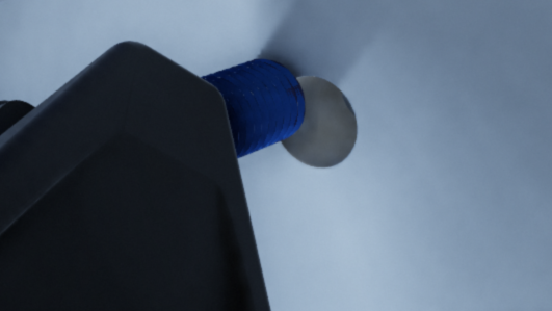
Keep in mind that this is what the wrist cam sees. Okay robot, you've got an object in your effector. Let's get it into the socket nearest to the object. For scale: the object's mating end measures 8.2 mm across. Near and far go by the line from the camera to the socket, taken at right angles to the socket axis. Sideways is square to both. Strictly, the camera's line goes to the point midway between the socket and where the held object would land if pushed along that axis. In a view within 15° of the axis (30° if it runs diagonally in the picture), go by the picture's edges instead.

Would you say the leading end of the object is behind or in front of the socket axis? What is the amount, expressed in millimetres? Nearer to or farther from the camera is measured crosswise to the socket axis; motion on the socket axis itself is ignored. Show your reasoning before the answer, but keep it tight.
Leading end at x=269, y=99, socket at x=313, y=122
Gap along the axis ≈ 1.9 mm
Pushed straight in, it lands at x=279, y=94
Its miss has a component of 17.7 px away from the viewer
Scale that way ≈ 8.51 px/mm
Offset = 17.7 / 8.51 = 2.1 mm
So: 2.1 mm behind
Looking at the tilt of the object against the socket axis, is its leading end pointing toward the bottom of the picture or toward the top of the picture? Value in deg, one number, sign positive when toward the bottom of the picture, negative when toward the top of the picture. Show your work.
Leading end at x=269, y=99
10 mm back along its center line: x=212, y=120
If it were straight, that would be at x=214, y=125
The difference has a component of 5.8 px toward the top of the picture
At about 10.94 px/mm, that's 5.8 / 10.94 = 0.5 mm
Its back end leans asin(0.5 / 10) = 3° that way, so its leading end points toward the bottom of the picture
So: +3
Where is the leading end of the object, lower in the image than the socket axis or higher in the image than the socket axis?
higher
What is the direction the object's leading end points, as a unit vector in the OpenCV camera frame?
[0.65, -0.11, 0.75]
